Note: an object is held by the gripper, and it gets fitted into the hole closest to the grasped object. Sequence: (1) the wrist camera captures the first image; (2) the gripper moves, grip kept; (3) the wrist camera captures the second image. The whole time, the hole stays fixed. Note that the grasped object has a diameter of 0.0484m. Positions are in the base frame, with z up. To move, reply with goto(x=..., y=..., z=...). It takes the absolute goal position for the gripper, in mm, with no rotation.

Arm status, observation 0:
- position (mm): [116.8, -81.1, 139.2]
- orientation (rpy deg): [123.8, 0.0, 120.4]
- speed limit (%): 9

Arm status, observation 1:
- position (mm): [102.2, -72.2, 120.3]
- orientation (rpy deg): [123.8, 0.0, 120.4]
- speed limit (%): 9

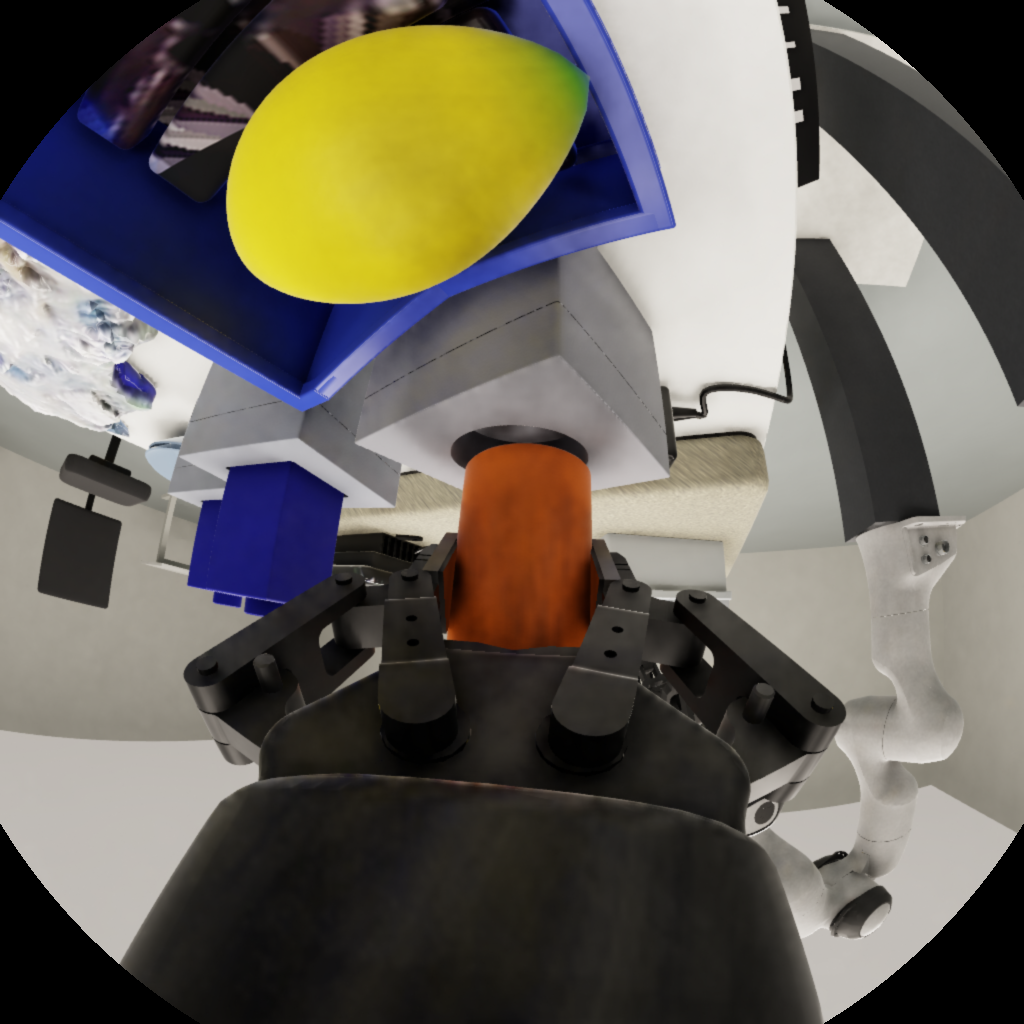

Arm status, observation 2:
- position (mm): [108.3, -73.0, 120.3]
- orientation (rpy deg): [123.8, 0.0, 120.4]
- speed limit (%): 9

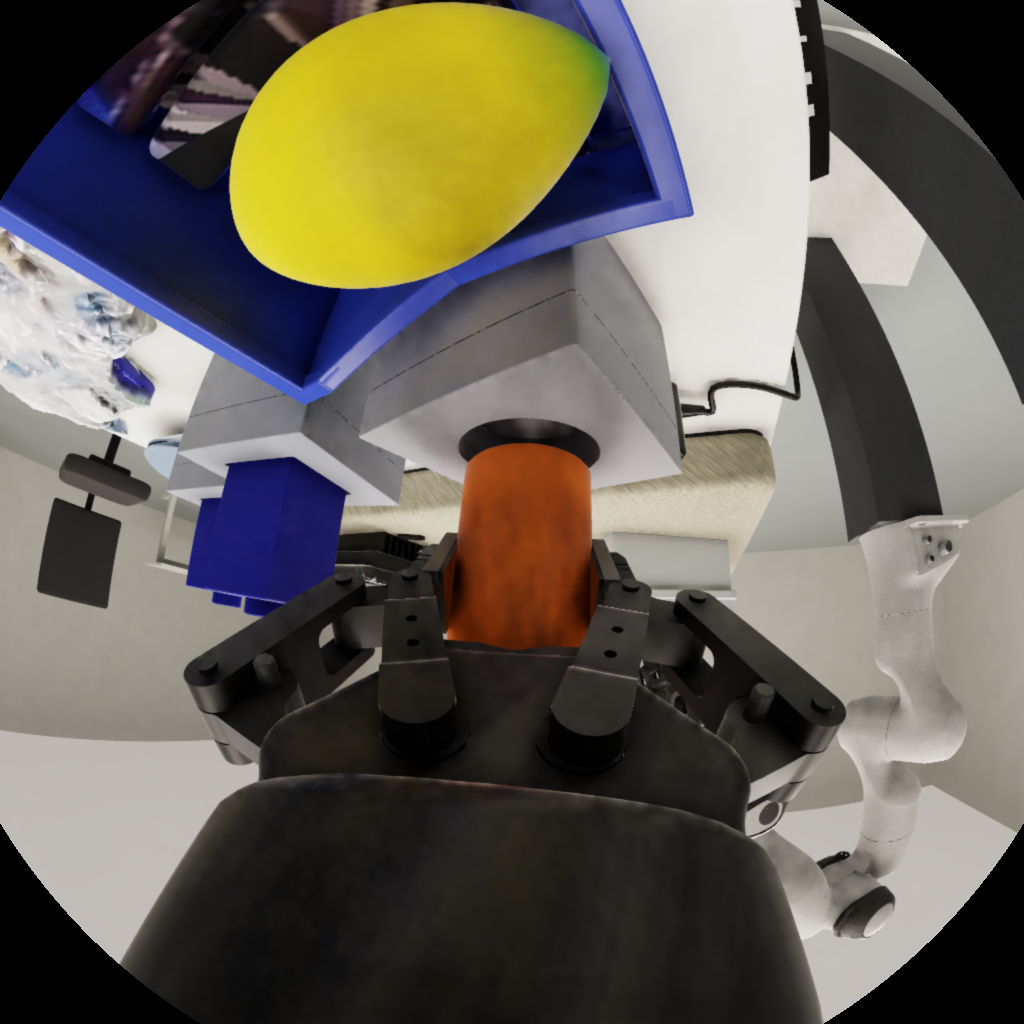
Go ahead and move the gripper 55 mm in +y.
goto(x=108.3, y=-18.0, z=120.3)

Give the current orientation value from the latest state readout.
[123.8, 0.0, 120.4]

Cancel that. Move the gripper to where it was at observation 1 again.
goto(x=102.2, y=-72.2, z=120.3)
